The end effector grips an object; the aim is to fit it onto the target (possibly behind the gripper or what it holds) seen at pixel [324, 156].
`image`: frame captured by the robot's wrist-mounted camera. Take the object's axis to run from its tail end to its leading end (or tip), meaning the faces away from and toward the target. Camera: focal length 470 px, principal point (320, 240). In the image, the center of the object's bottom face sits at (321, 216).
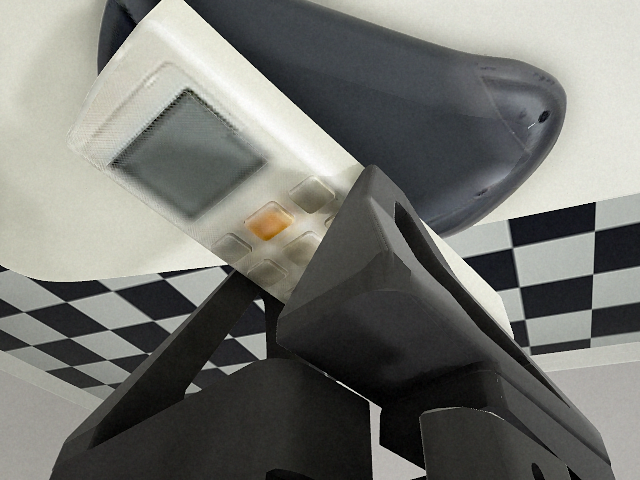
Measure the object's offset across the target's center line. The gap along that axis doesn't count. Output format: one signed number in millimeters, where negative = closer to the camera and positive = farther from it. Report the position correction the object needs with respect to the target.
-12
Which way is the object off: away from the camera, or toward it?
away
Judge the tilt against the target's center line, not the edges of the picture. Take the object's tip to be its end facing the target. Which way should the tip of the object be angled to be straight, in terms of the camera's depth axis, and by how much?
Toward the camera, 9°
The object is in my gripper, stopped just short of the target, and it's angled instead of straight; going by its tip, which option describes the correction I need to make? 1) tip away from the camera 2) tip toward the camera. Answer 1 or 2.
2
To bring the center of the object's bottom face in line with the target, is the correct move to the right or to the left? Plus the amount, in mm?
0 mm
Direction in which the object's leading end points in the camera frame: [0.04, -0.67, 0.75]
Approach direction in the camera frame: [0.04, -0.78, 0.63]
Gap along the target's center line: 15 mm
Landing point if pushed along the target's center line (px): (323, 183)
